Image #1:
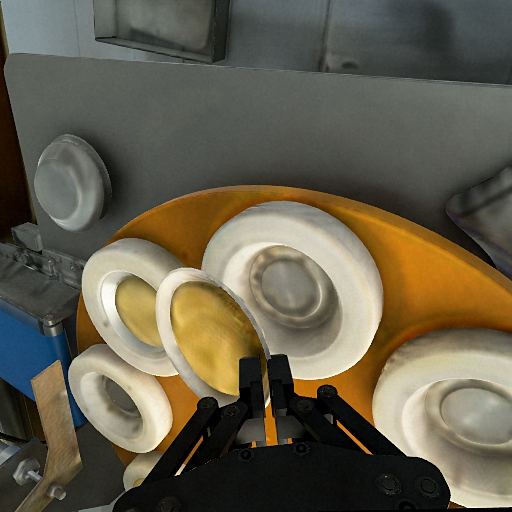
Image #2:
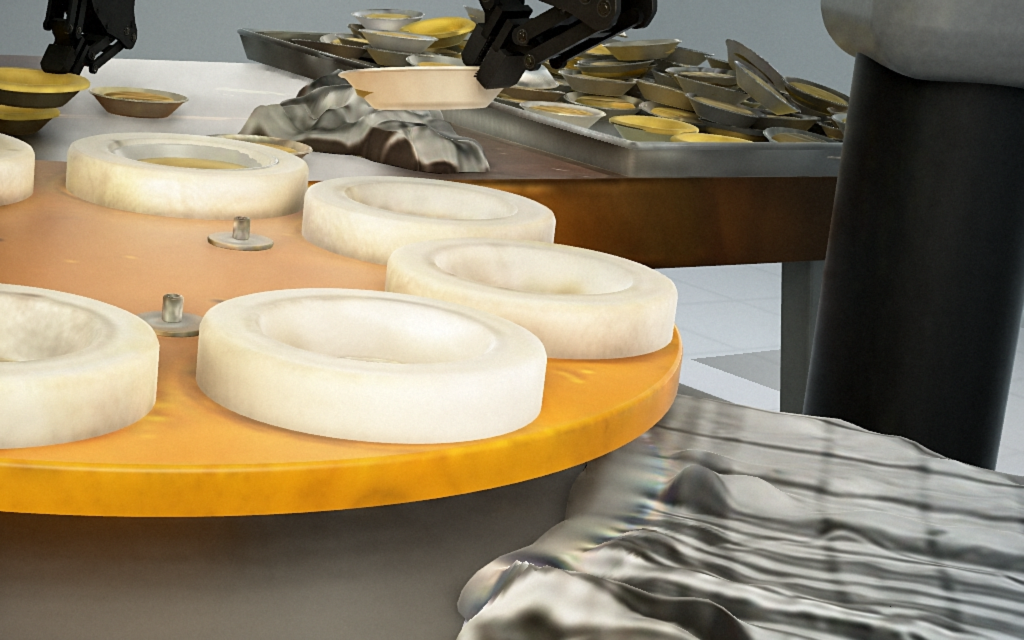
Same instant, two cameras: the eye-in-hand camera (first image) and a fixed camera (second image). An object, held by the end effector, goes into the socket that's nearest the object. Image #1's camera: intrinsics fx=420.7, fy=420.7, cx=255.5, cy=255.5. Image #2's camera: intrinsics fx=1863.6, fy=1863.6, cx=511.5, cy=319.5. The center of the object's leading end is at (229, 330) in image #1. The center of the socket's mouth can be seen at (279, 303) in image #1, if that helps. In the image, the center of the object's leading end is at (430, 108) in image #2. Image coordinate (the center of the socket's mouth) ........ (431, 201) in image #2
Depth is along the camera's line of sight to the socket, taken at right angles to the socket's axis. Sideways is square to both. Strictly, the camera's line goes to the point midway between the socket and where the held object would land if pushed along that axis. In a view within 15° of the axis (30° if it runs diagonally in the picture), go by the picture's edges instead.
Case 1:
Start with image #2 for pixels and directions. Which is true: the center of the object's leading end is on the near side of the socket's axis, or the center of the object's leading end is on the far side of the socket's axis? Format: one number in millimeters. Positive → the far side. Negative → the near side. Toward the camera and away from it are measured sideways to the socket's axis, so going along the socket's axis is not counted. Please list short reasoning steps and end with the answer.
Image #2: leading end at (430, 108), socket at (431, 201)
Image #1: leading end at (229, 330), socket at (279, 303)
Let g be the gap along the axis, d the offset away from image #2's camera, and s the offset to the right in image #2
s ≈ -4.2 mm
In image #2 it looks 38.4 mm out along the axis: 0.99 g + 0.17 d = 38.4
In image #1 it looks -9.1 mm across the axis (right is positive): -0.99 d + 0.16 s = -9.1
Solving: g = 37.3 mm, d = 8.5 mm
Answer: +8.5

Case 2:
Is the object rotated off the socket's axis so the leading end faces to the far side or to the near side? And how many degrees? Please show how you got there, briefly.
If it were straight, the object would be seen about 83° from end-on
It's seen about 92° from end-on
Its back end leans 92 - 83 = 9° to the far side, so its leading end points to the near side
Answer: Near side, 9°

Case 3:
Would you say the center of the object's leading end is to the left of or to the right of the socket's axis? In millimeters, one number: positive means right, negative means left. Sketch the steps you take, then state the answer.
Leading end at (430, 108), socket at (431, 201)
Gap along the axis ≈ 37.5 mm
Pushed straight in, it lands at (421, 197)
Its miss has a component of 10.1 px left
Scale that way ≈ 2.41 px/mm
Offset = 10.1 / 2.41 = 4.2 mm
Answer: -4.2

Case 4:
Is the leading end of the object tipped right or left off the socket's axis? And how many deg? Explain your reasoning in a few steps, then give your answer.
Leading end at (430, 108)
10 mm back along its center line: (430, 83)
If it were straight, that would be at (432, 83)
The difference has a component of 2.9 px left
At about 2.43 px/mm, that's 2.9 / 2.43 = 1.2 mm
Its back end leans asin(1.2 / 10) = 7° that way, so its leading end points right
Answer: Right, 7°
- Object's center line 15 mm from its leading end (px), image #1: (206, 345)
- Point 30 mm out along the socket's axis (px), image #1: (253, 332)
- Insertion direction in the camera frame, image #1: [0.47, -0.39, 0.79]
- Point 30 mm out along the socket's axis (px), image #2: (438, 129)
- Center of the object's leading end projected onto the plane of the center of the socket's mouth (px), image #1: (264, 294)

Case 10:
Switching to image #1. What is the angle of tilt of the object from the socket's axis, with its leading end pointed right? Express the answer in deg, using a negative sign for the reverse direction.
+10

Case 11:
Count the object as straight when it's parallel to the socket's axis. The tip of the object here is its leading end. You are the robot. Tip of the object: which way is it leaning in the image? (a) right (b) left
a
